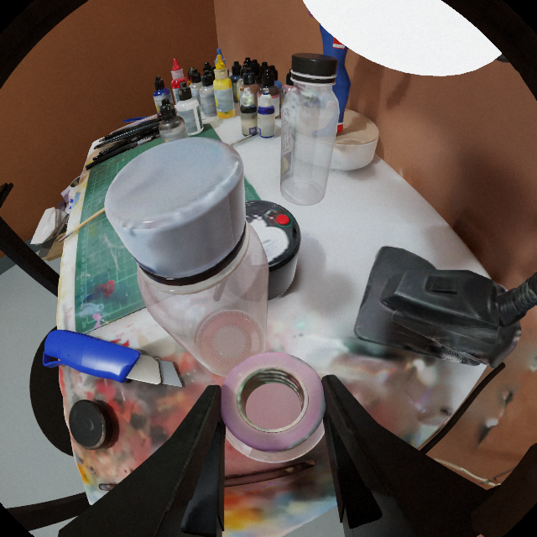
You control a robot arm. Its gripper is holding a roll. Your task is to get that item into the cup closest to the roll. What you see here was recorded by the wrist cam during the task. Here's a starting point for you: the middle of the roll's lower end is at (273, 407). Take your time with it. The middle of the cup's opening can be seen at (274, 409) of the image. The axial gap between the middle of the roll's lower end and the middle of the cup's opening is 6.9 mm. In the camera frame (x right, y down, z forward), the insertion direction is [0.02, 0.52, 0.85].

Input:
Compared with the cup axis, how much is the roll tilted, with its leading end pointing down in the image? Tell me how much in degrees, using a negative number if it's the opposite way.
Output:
14
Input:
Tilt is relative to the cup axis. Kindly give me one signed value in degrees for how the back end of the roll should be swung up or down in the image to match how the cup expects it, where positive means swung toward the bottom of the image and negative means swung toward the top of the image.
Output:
+14°
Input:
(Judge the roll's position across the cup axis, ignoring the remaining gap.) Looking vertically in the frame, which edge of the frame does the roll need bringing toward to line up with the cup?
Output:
The bottom edge
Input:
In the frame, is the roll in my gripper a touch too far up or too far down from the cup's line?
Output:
up
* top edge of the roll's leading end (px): (273, 366)
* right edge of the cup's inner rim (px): (329, 407)
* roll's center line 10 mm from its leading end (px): (272, 402)
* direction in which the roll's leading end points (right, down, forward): [0.04, 0.71, 0.70]
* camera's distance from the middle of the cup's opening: 12.4 cm
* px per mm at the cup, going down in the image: 2.0
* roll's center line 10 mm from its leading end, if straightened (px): (273, 408)
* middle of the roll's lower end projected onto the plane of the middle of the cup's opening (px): (273, 407)
